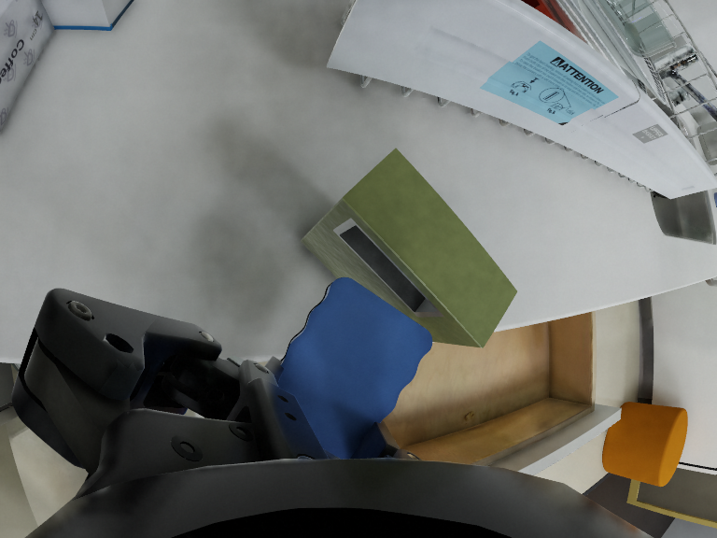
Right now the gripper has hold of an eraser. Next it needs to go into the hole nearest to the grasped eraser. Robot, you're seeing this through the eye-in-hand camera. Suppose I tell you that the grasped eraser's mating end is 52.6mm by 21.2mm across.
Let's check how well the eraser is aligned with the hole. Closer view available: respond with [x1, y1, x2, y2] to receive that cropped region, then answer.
[240, 180, 520, 460]
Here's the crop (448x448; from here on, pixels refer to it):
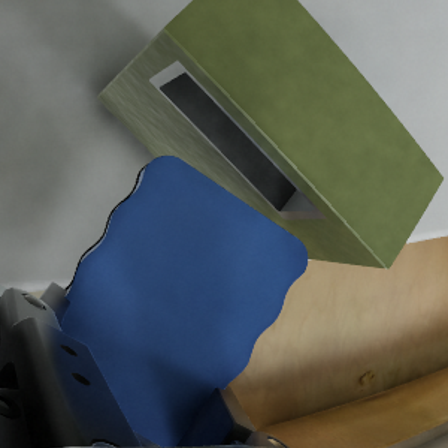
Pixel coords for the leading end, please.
(233, 199)
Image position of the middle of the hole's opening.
(236, 148)
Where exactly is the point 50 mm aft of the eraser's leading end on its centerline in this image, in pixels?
(135, 348)
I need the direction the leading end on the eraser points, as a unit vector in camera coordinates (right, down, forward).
[0.54, -0.81, 0.20]
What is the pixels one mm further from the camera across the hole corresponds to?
1.3
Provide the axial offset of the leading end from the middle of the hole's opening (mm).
10.5 mm
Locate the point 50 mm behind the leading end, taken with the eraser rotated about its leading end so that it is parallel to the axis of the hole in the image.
(116, 337)
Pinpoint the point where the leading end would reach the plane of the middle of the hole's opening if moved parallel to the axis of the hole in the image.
(255, 172)
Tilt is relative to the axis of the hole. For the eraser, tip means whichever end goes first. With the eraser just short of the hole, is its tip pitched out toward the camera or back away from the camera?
Out toward the camera
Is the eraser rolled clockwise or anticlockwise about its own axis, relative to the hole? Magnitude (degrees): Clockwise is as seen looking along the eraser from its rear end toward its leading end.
anticlockwise, 9.4 degrees
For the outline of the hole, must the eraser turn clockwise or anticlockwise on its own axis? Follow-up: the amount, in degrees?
clockwise, 9.4 degrees
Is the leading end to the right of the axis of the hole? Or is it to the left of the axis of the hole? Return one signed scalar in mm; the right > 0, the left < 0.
8.6
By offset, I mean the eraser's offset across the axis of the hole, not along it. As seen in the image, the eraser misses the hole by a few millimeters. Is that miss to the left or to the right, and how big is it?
To the right, 8.6 mm
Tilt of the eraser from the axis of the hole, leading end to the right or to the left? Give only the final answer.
left
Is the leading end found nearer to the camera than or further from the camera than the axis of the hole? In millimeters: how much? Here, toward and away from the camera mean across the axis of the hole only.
further, 5.3 mm
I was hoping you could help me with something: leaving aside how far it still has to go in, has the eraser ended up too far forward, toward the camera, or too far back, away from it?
back
